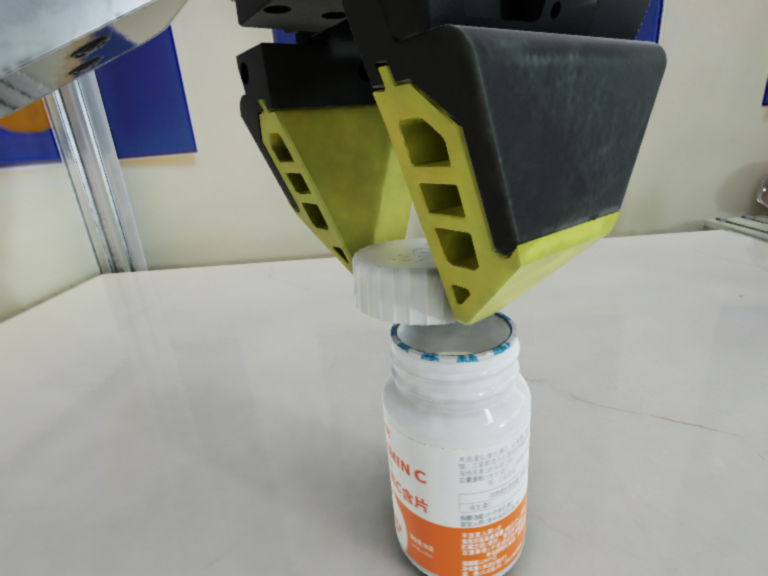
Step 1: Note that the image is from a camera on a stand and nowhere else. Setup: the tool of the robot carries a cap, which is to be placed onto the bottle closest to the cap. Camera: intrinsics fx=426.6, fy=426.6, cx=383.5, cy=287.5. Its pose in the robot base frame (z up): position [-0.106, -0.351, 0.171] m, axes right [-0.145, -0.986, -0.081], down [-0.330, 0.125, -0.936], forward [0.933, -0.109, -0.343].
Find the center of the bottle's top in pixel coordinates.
(452, 327)
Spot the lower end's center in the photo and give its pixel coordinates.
(422, 299)
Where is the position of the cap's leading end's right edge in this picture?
(492, 299)
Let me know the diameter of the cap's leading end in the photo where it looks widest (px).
138 px
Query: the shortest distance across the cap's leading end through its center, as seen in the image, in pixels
46 px
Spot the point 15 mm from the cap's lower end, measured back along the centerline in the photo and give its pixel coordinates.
(422, 251)
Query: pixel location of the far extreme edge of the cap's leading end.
(423, 279)
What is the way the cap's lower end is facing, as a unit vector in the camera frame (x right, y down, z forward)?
[0.04, 0.95, 0.30]
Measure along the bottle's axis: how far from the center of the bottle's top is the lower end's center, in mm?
4.2 mm
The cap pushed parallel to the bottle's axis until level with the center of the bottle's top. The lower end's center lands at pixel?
(423, 311)
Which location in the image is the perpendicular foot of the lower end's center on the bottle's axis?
(451, 313)
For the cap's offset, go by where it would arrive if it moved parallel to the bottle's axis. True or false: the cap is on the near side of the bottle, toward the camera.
False
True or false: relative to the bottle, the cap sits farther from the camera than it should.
True
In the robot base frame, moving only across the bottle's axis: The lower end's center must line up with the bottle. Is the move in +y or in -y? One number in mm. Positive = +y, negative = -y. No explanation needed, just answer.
-5.3
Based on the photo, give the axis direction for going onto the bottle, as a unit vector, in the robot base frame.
[0.00, 0.00, -1.00]
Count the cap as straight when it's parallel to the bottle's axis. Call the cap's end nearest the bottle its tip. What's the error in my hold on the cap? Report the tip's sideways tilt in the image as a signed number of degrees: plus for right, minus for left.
-2°
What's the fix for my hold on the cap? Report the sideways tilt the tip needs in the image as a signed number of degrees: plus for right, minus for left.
2°
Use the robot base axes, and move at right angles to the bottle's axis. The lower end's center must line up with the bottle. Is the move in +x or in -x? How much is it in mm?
-x, 13.1 mm
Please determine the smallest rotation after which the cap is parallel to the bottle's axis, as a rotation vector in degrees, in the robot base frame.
[-3, -2, 0]
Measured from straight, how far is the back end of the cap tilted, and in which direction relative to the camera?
3°, away from the camera
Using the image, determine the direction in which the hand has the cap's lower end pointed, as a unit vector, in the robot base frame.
[-0.04, 0.05, -1.00]
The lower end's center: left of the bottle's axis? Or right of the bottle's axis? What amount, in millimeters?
left, 8.3 mm
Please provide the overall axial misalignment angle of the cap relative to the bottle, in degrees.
3°
